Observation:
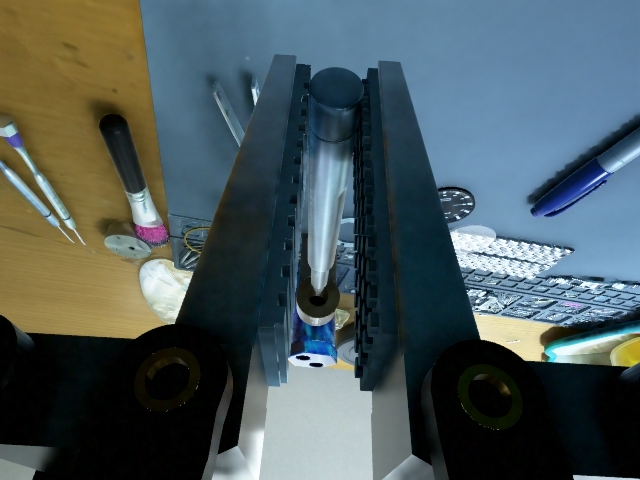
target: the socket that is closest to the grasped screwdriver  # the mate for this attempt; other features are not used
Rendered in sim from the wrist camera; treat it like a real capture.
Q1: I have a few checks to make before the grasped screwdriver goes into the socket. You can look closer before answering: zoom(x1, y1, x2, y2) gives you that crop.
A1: zoom(290, 240, 390, 340)
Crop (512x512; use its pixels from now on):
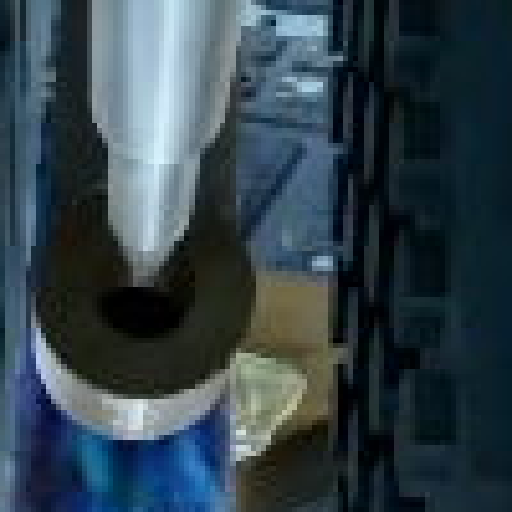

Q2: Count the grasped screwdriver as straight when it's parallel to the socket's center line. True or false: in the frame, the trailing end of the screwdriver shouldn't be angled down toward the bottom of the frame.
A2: False

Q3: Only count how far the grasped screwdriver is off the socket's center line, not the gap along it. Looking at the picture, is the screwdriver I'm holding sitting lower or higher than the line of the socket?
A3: higher

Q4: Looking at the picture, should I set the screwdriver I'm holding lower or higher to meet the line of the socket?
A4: lower

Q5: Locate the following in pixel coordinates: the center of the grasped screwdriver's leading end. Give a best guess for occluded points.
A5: (144, 268)

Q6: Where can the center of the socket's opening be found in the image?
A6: (144, 286)

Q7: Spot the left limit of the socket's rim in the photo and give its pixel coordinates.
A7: (92, 286)

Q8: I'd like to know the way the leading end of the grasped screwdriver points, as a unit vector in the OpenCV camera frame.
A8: [-0.03, 0.40, 0.91]

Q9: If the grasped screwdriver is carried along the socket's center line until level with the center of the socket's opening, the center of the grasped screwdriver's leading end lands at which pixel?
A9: (143, 271)

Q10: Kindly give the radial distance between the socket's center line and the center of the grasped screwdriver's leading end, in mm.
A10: 1.5
